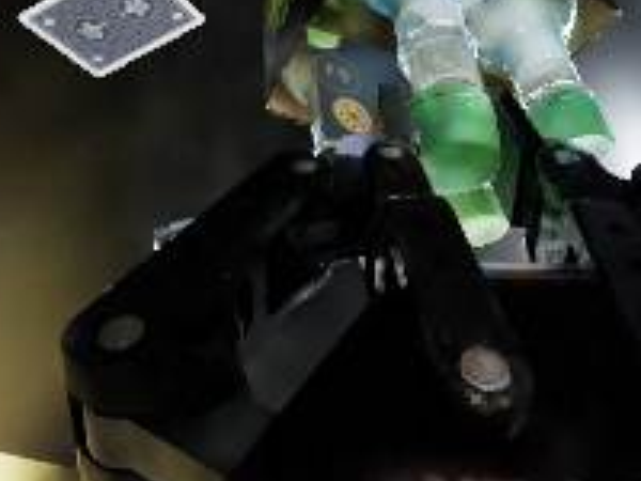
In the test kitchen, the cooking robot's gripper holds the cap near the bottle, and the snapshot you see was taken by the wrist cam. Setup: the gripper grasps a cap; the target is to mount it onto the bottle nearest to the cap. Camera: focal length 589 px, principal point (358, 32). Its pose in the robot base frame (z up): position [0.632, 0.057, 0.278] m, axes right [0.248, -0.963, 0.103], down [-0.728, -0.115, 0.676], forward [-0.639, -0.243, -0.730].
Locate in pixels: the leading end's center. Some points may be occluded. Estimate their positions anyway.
(446, 111)
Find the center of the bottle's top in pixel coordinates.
(449, 95)
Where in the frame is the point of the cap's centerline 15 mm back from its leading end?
(452, 157)
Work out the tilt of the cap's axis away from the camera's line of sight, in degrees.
52 degrees
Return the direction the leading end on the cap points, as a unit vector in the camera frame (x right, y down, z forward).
[0.00, -0.70, 0.72]
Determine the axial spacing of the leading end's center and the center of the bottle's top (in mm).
10.3 mm
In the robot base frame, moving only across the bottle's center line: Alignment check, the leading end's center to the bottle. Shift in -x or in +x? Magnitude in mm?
-x, 4.3 mm
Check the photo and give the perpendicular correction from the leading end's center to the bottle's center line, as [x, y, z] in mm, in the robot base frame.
[-4.3, -4.8, 0.0]
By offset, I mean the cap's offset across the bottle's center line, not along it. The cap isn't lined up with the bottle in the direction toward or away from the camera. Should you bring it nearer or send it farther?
Farther
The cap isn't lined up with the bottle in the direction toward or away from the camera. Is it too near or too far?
Too near
